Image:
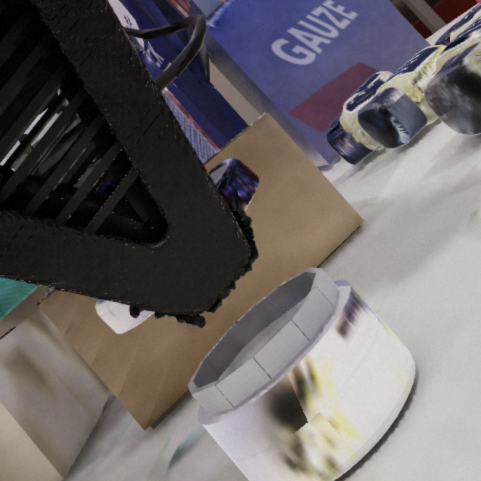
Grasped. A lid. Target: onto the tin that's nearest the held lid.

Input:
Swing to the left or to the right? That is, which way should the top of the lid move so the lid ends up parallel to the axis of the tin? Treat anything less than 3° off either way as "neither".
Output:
Right
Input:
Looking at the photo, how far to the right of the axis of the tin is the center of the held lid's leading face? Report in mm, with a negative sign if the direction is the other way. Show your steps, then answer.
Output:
Lower end at (188, 252), tin at (253, 326)
Gap along the axis ≈ 19.5 mm
Pushed straight on, it lands at (252, 327)
Its miss has a component of 1.1 px to the left
Scale that way ≈ 5.09 px/mm
Offset = 1.1 / 5.09 = 0.2 mm
Answer: -0.2
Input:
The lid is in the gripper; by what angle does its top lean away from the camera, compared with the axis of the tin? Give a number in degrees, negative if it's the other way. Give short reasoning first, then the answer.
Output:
If it were straight, the lid would be seen about 87° from end-on
It's seen about 81° from end-on
Its top leans 87 - 81 = 6° nearer to the camera, so its lower end points further from the camera
Answer: -6
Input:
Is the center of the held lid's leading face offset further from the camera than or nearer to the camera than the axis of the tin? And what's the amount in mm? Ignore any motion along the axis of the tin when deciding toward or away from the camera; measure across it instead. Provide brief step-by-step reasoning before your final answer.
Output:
Lower end at (188, 252), tin at (253, 326)
Gap along the axis ≈ 19.5 mm
Pushed straight on, it lands at (252, 327)
Its miss has a component of 0.6 px further from the camera
Scale that way ≈ 1.03 px/mm
Offset = 0.6 / 1.03 = 0.6 mm
Answer: Further, 0.6 mm
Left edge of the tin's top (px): (186, 390)
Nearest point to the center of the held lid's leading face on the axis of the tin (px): (189, 252)
